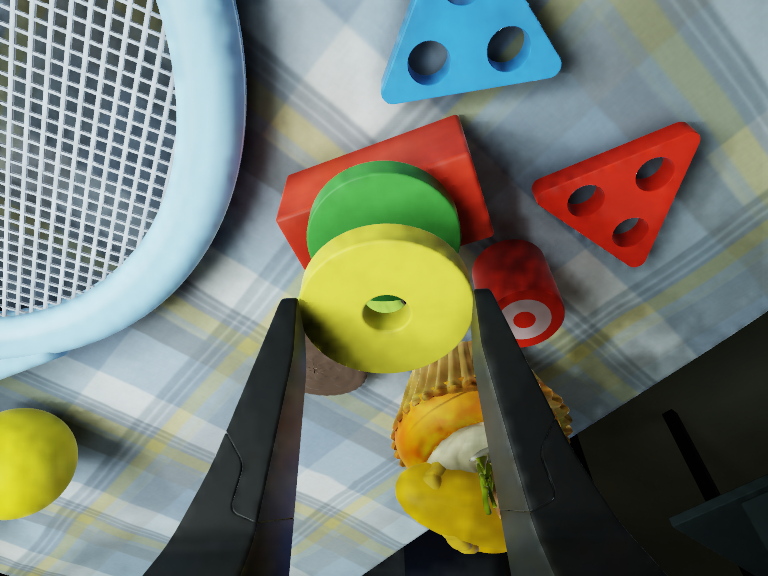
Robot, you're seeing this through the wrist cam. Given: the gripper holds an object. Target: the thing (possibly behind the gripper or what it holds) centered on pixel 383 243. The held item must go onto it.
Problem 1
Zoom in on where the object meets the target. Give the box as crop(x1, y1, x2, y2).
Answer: crop(230, 100, 530, 400)
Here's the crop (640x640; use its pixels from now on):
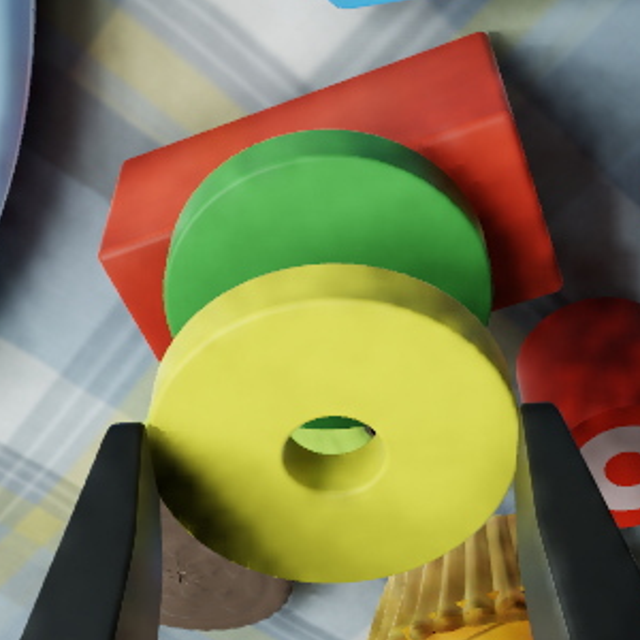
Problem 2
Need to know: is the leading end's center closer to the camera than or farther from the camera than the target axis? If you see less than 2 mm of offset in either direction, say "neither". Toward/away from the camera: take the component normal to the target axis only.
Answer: farther
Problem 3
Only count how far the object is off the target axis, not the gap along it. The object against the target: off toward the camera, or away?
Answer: away
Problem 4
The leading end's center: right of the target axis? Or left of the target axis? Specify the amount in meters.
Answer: 0.0003 m right
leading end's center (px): [333, 414]
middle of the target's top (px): [328, 306]
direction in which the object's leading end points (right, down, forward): [-0.01, -0.62, 0.78]
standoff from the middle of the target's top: 0.0190 m
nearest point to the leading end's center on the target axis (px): [330, 394]
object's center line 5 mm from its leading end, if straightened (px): [333, 441]
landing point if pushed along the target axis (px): [331, 325]
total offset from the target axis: 0.0032 m
